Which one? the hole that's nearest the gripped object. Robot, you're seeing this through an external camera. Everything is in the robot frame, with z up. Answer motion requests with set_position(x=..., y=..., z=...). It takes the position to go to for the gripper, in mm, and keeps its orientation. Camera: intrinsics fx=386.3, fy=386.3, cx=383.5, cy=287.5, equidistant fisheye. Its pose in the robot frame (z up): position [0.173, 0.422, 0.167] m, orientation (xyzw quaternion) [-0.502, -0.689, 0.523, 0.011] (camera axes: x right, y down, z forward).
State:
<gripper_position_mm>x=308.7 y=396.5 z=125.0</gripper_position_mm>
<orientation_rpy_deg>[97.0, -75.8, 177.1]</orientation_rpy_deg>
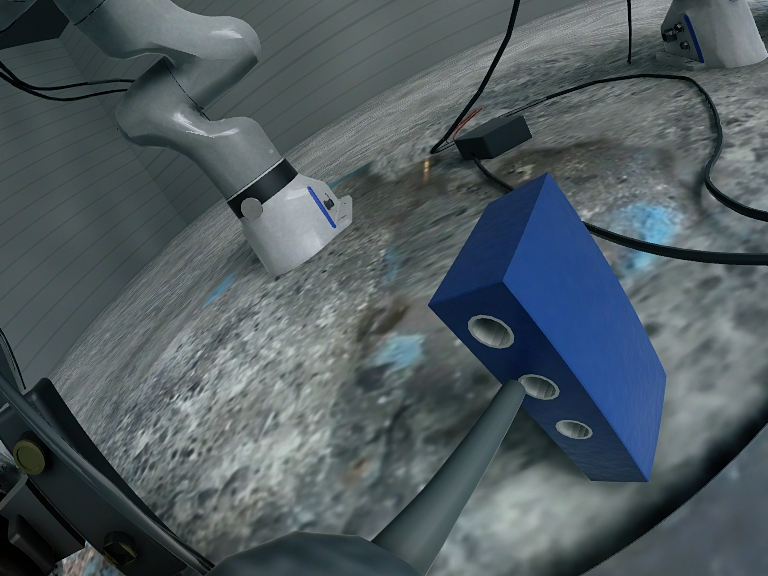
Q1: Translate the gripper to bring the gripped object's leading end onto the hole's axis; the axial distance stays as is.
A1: set_position(x=308.7, y=402.3, z=121.4)
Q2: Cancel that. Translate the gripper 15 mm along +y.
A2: set_position(x=308.7, y=411.5, z=125.0)
